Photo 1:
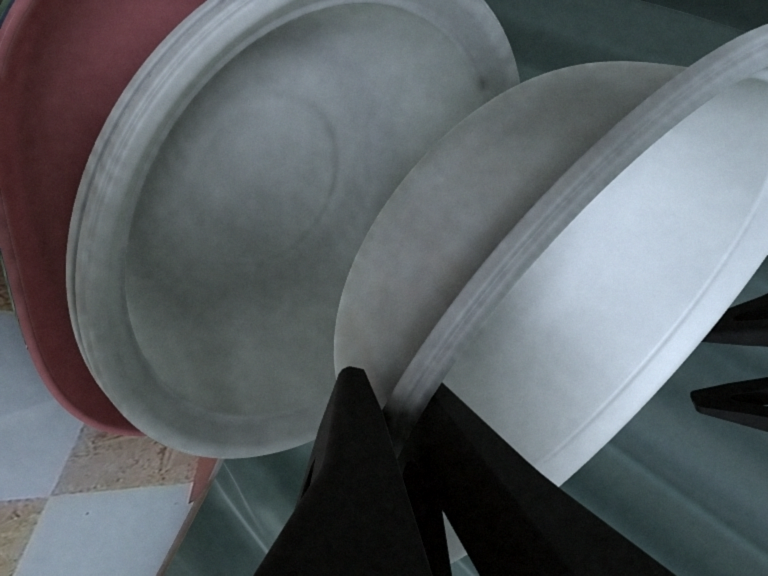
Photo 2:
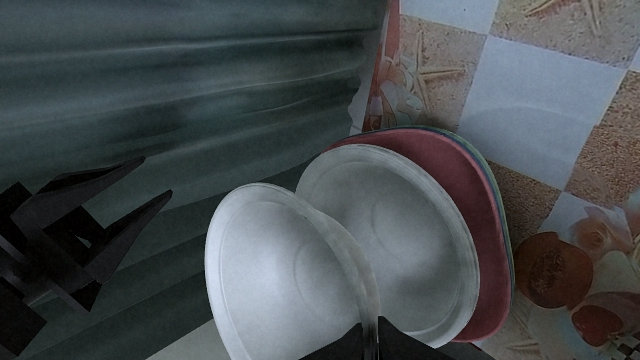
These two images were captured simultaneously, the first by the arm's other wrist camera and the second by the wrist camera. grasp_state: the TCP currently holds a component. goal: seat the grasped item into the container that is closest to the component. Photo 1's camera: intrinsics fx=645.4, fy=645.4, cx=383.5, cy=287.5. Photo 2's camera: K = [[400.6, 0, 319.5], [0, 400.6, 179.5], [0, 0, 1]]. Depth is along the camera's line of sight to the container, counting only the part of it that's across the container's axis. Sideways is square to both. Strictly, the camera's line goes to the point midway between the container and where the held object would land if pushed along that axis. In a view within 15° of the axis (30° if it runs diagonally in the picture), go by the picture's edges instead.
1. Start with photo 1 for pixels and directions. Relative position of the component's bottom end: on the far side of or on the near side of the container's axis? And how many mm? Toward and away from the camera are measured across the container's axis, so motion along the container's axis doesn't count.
7.2 mm to the far side
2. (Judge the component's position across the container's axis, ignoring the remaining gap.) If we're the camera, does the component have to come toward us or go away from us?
toward us
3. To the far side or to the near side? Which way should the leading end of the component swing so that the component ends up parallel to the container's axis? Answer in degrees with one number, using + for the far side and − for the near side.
3
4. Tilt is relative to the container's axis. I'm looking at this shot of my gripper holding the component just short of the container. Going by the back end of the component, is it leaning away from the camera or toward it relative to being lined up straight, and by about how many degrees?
Away from the camera, 3°
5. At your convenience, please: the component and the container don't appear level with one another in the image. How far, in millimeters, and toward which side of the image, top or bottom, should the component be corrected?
Toward the bottom, 17.2 mm
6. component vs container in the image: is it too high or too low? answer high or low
high
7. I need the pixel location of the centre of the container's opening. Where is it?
(354, 245)
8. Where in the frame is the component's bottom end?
(472, 239)
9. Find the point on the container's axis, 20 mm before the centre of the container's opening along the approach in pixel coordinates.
(406, 281)
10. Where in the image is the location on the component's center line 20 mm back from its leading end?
(532, 288)
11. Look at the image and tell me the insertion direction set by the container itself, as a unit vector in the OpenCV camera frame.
[-0.66, -0.47, 0.58]
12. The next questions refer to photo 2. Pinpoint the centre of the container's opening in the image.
(366, 252)
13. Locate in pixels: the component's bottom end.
(325, 281)
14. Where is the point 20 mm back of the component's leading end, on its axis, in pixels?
(302, 293)
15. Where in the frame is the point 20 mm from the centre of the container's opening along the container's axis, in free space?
(346, 266)
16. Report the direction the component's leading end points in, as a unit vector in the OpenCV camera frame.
[0.69, -0.15, 0.71]
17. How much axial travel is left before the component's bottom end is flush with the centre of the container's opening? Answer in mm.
25.1 mm
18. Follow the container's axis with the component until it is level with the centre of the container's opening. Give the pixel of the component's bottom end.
(351, 264)
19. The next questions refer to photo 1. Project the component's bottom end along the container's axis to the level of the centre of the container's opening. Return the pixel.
(403, 199)
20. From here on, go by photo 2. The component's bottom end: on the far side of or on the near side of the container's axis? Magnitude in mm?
18.6 mm to the far side
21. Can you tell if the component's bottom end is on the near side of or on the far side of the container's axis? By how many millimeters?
18.6 mm to the far side
